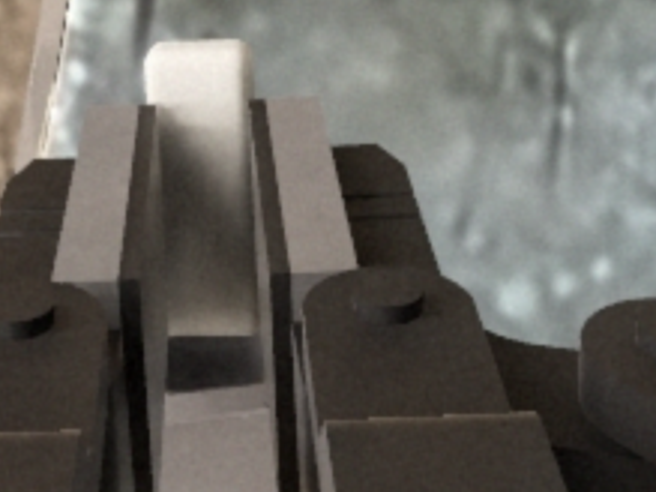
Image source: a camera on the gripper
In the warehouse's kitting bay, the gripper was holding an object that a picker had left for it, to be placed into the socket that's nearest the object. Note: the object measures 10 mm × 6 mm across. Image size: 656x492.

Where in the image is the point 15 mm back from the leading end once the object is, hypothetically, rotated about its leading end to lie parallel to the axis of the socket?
(207, 216)
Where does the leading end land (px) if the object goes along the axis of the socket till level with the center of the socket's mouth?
(216, 380)
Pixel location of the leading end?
(213, 328)
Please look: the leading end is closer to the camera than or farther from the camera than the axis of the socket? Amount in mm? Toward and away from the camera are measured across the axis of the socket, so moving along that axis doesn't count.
2.6 mm closer
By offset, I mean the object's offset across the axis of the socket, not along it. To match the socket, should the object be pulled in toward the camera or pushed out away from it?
Pushed out
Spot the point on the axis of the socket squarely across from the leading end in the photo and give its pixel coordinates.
(208, 307)
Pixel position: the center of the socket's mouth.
(211, 359)
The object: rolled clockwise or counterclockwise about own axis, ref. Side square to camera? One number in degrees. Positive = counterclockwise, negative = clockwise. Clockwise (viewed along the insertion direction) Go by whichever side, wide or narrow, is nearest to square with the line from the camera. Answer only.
-7
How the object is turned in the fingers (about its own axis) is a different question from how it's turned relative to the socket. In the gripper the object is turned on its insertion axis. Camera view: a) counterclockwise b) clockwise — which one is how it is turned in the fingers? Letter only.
b
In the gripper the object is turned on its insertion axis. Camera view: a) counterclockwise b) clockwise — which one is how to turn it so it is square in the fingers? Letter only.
a
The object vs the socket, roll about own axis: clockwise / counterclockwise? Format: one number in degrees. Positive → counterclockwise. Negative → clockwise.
-12
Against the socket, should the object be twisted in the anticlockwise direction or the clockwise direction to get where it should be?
anticlockwise
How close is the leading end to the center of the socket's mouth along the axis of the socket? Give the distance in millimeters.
7.6 mm
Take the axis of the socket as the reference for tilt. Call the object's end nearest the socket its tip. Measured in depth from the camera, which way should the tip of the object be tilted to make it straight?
Away from the camera
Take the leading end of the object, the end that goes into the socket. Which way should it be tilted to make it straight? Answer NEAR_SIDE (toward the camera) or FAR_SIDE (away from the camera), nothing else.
FAR_SIDE
